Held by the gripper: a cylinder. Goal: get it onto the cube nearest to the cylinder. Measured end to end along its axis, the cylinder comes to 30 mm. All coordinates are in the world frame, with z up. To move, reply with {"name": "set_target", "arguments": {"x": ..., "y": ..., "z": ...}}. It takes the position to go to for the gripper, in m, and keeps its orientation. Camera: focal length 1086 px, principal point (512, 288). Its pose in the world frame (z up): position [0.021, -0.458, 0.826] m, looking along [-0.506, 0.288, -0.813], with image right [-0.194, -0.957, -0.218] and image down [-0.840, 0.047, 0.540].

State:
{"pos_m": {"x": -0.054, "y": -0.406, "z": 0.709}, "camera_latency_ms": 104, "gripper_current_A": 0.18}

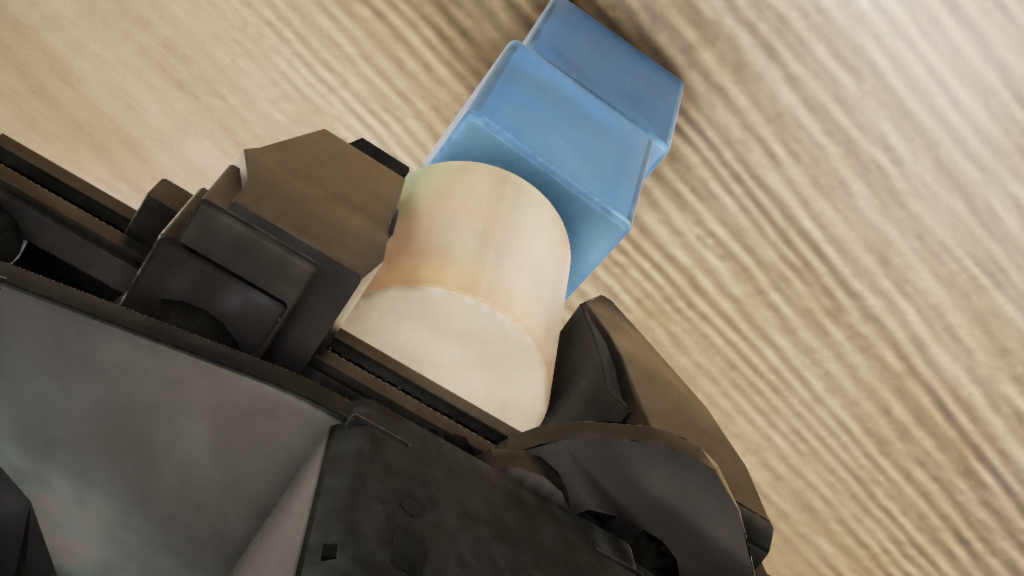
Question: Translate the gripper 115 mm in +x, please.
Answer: {"name": "set_target", "arguments": {"x": 0.061, "y": -0.406, "z": 0.709}}
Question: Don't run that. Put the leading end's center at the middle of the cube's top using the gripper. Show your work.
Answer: Now at {"x": -0.054, "y": -0.406, "z": 0.709}
Move by {"x": -0.003, "y": -0.002, "z": -0.009}
x: -0.054 - 0.003 = -0.057
y: -0.406 - 0.002 = -0.408
z: 0.709 - 0.009 = 0.700
=> {"name": "set_target", "arguments": {"x": -0.057, "y": -0.408, "z": 0.700}}
